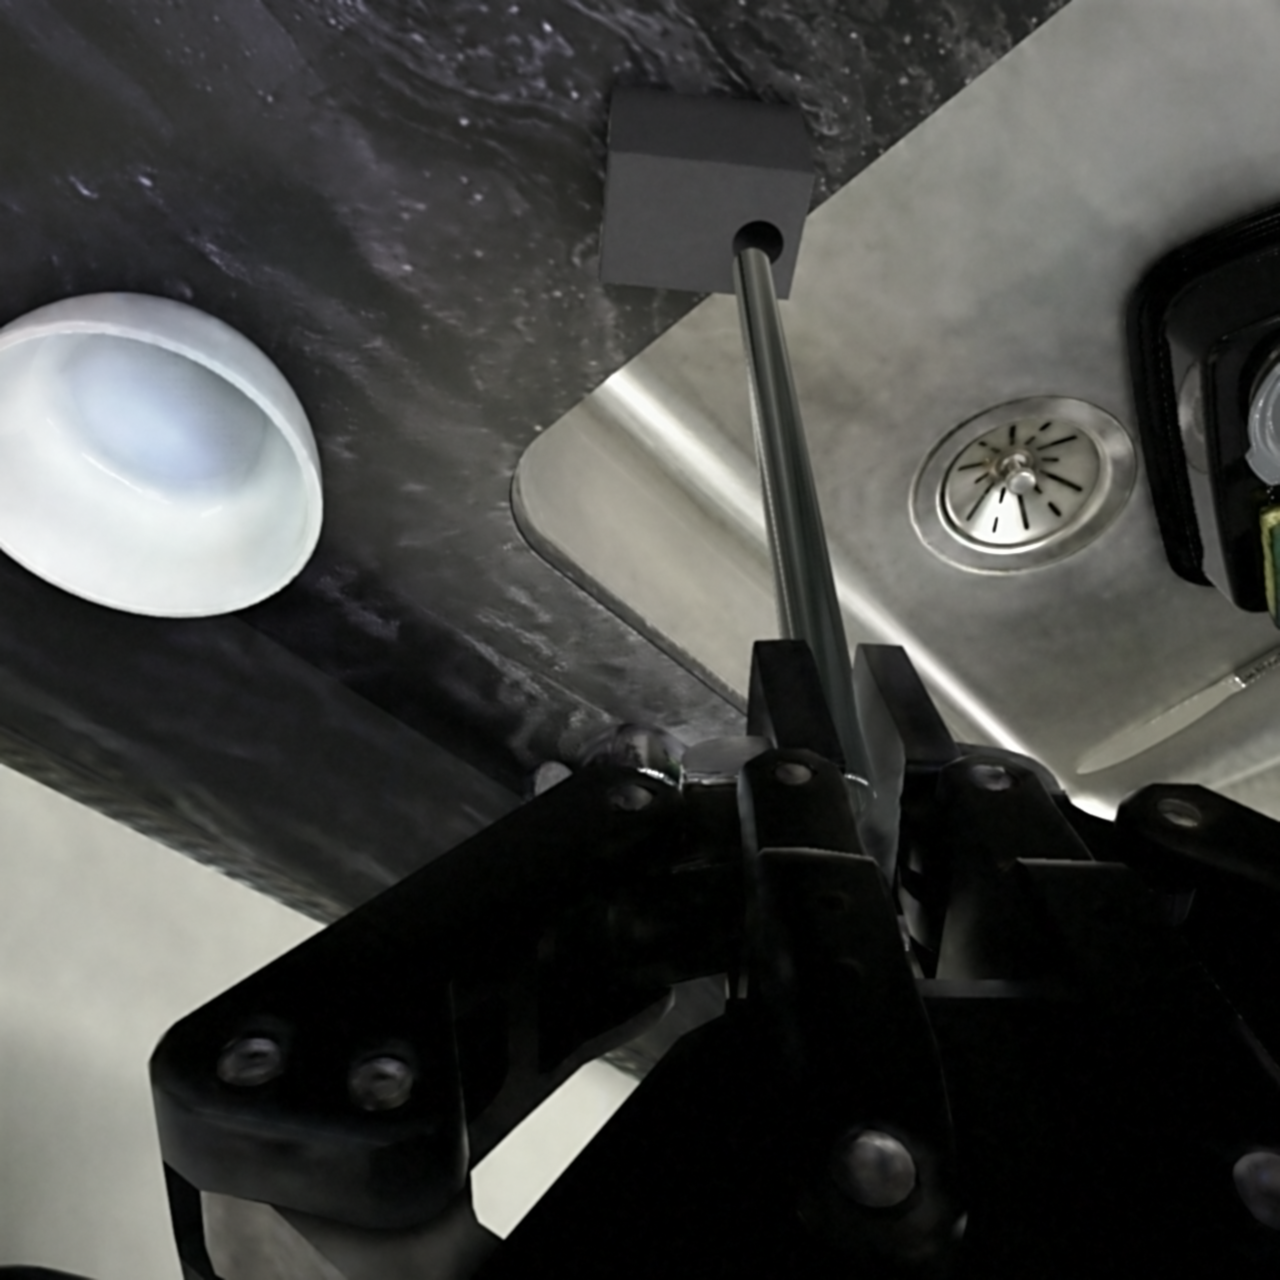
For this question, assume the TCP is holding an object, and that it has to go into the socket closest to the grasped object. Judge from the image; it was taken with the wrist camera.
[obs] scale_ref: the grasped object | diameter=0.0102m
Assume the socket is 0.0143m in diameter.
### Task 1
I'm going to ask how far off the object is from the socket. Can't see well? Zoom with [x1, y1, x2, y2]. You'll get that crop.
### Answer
[660, 220, 840, 400]
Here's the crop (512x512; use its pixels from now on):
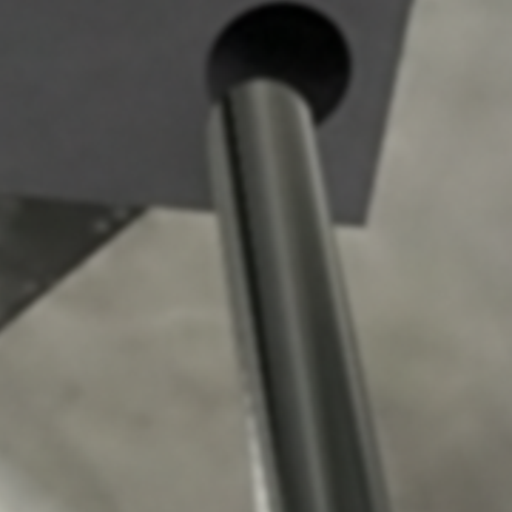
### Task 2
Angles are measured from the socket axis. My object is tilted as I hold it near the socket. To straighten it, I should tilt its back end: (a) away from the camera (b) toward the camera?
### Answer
a
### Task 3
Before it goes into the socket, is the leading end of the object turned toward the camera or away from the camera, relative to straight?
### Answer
away
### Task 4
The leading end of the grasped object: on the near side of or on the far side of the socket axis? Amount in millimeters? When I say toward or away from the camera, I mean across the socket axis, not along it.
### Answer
2.7 mm to the far side
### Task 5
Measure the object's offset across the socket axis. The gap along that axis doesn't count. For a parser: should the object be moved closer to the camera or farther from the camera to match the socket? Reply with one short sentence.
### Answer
It should be moved closer to the camera.
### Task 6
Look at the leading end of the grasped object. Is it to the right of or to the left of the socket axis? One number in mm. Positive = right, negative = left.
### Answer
-2.6
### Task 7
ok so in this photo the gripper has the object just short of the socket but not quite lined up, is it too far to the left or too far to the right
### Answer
too far to the left
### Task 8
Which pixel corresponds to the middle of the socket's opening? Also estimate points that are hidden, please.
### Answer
(278, 71)
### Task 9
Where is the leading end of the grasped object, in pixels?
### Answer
(259, 133)
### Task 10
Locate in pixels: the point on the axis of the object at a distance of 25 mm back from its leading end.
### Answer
(274, 225)
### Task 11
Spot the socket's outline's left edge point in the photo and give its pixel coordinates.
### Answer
(205, 85)
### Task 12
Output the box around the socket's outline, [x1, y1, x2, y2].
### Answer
[204, 0, 351, 140]
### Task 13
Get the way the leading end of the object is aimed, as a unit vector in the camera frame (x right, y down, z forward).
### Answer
[0.02, -0.59, 0.81]
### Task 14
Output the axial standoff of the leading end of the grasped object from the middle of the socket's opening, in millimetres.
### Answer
6.4
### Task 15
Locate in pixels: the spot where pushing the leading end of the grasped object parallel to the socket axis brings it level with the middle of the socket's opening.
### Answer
(255, 102)
